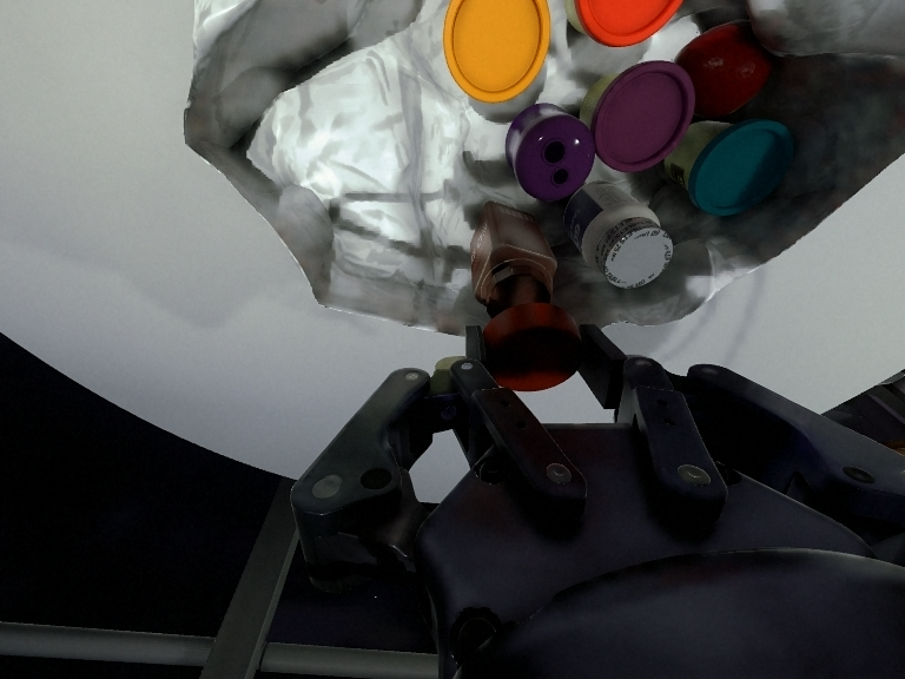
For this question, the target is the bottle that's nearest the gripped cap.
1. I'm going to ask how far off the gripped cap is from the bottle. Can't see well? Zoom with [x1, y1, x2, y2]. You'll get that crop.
[420, 220, 610, 410]
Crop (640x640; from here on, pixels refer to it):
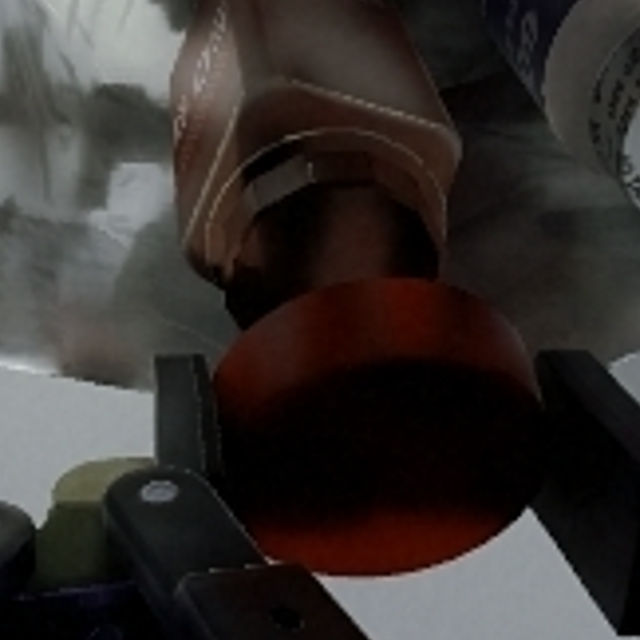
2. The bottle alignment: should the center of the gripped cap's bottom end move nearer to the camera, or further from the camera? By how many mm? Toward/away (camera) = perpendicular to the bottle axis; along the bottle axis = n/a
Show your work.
Leading end at (365, 401), bottle at (335, 280)
Gap along the axis ≈ 41.7 mm
Pushed straight on, it lands at (325, 243)
Its miss has a component of 38.0 px nearer to the camera
Scale that way ≈ 5.04 px/mm
Offset = 38.0 / 5.04 = 7.5 mm
So: further, 7.5 mm
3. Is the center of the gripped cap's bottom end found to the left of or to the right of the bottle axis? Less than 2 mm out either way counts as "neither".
neither
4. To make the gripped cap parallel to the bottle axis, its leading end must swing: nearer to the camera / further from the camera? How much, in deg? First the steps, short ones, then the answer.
Leading end at (365, 401)
10 mm back along its center line: (376, 454)
If it were straight, that would be at (377, 449)
The difference has a component of 5.2 px further from the camera
At about 5.68 px/mm, that's 5.2 / 5.68 = 0.9 mm
Its back end leans asin(0.9 / 10) = 5° that way, so its leading end points nearer to the camera
So: further, 5°
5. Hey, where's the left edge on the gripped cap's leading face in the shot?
(211, 436)
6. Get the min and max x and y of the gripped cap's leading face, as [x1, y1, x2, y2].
[206, 275, 528, 506]
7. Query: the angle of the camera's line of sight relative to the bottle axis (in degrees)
34°
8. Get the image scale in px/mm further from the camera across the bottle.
4.9
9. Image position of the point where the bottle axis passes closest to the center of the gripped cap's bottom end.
(376, 441)
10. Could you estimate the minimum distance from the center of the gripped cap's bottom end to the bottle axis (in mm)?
7.5 mm
